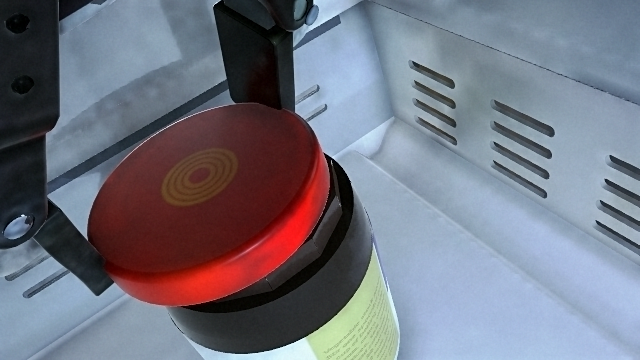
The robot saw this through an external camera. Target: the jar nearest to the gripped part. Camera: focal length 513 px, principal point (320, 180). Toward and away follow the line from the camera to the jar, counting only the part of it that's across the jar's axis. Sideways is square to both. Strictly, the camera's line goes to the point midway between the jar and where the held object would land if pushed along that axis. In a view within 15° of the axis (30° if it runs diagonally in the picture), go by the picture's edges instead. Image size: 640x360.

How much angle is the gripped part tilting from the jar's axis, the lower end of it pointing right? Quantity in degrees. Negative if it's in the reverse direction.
1.0
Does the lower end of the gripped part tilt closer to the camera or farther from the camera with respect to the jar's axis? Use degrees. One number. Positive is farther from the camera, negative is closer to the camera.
-1.4
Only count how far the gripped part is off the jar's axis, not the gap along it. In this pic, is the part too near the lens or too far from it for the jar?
Too near
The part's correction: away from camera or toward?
Away from the camera.
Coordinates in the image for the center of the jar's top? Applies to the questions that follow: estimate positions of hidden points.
(238, 198)
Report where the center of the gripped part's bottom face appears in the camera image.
(216, 204)
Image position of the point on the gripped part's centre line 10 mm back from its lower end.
(201, 178)
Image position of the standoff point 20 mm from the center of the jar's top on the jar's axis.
(210, 146)
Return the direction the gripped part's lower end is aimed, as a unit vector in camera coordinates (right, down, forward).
[0.27, 0.70, 0.66]
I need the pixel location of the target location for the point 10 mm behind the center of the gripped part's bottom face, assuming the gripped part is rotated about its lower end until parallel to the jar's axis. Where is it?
(202, 178)
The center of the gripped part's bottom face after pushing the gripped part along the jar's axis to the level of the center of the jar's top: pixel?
(222, 214)
